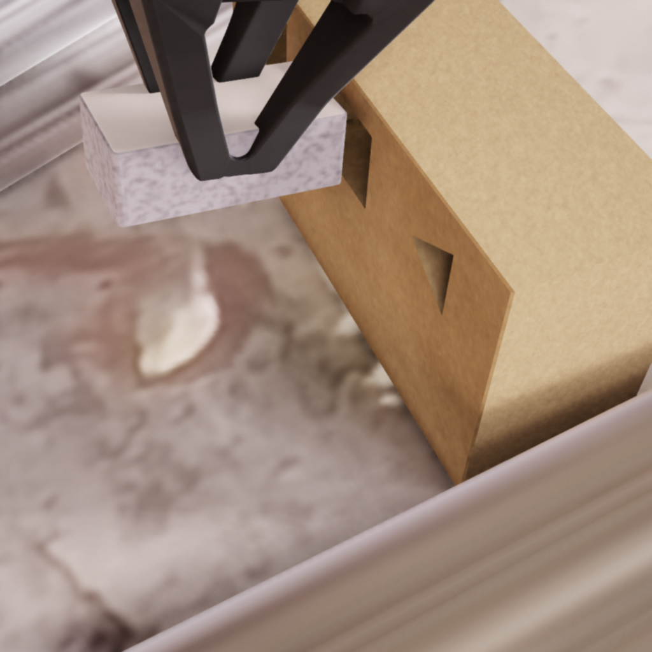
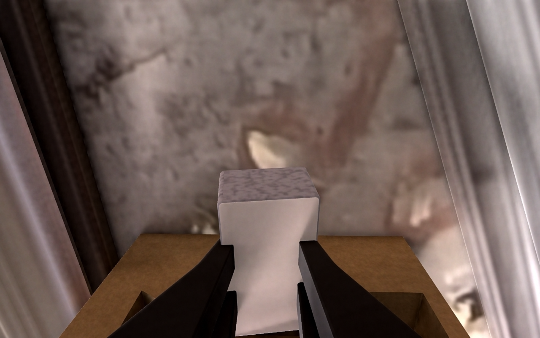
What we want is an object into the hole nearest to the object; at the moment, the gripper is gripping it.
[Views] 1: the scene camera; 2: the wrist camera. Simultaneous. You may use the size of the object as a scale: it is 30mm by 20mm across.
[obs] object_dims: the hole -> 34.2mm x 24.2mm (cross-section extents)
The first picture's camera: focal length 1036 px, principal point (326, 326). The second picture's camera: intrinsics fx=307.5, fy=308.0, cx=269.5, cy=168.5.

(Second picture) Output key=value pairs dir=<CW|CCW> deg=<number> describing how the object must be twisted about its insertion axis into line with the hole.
dir=CW deg=8.2

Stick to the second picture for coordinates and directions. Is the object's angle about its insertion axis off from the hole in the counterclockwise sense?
Yes.

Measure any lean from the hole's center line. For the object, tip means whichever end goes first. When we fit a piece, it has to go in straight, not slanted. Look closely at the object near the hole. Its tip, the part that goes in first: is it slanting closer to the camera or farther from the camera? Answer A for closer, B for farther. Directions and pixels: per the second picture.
B

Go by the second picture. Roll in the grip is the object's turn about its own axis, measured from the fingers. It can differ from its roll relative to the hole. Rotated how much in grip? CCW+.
+6.3°

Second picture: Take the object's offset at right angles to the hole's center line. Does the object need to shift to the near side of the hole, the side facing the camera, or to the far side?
far

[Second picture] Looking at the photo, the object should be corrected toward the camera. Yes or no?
No
